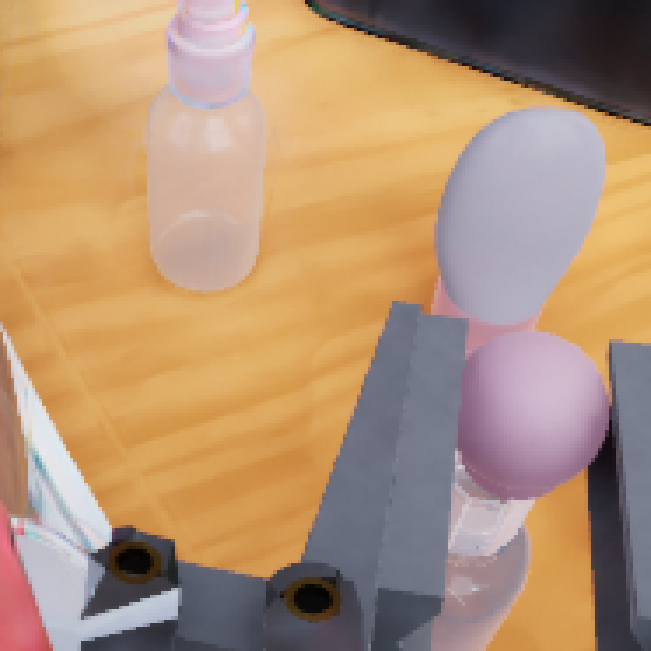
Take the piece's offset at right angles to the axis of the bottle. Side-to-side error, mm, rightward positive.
3 mm
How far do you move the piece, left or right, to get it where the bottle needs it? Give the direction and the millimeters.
3 mm left
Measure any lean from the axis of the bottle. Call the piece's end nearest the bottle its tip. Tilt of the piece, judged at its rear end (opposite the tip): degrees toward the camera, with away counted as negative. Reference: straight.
2°
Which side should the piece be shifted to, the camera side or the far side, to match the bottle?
The camera side, 2 mm.
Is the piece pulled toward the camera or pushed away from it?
pushed
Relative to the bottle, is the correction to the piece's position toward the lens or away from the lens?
Toward the lens
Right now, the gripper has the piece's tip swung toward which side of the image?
Right
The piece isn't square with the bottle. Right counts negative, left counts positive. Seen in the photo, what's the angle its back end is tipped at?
3°
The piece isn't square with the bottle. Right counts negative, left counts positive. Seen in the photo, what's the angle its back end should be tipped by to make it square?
-3°
